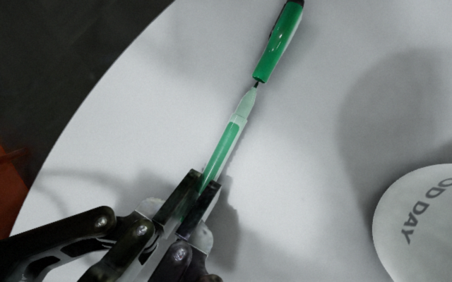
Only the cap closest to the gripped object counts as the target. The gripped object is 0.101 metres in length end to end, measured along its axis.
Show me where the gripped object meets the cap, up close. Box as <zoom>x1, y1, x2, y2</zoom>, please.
<zoom>190, 30, 290, 130</zoom>
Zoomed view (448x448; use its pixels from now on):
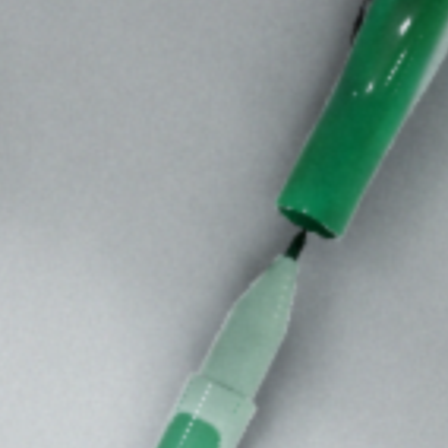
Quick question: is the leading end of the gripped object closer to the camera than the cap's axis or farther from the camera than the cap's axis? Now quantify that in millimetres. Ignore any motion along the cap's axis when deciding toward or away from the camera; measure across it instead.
Hard to tell from this view: probably between 1.0 mm closer and 9.0 mm farther. A closer look or another angle would help.
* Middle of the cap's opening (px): [306, 223]
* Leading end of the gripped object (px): [306, 226]
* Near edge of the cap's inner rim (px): [309, 217]
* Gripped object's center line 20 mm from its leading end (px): [239, 357]
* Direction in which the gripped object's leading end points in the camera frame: [0.45, -0.89, -0.06]
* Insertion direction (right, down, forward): [0.45, -0.89, -0.12]
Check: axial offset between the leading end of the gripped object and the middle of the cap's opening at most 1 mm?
Yes
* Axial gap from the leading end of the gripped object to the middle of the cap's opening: 0.3 mm
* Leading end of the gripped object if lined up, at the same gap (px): [305, 225]
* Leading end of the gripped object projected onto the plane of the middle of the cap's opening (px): [307, 224]
